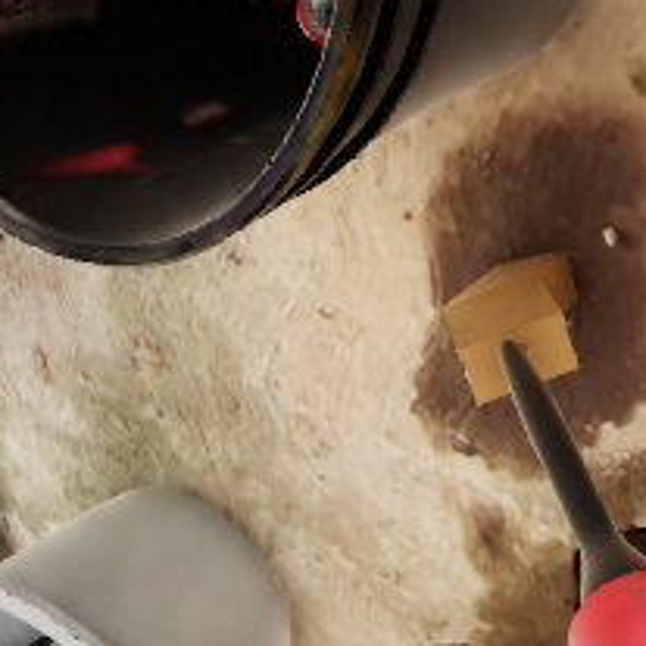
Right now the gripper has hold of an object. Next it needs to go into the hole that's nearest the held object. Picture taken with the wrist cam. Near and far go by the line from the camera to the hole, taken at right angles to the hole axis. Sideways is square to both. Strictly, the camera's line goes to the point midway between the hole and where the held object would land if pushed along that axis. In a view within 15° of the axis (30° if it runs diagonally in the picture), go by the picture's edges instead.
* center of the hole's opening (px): (514, 357)
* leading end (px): (506, 343)
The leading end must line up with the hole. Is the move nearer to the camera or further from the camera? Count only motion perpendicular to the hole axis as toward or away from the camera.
further
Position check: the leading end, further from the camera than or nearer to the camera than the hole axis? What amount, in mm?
nearer, 7.2 mm
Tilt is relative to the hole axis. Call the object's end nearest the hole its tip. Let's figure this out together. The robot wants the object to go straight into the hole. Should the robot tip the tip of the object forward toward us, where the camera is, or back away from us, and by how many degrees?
Back away from us, 3.8 degrees.
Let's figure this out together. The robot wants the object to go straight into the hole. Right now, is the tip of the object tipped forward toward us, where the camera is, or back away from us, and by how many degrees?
Forward toward us, 3.8 degrees.
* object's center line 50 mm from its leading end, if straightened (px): (536, 405)
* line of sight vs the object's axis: 27.0°
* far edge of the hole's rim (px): (521, 370)
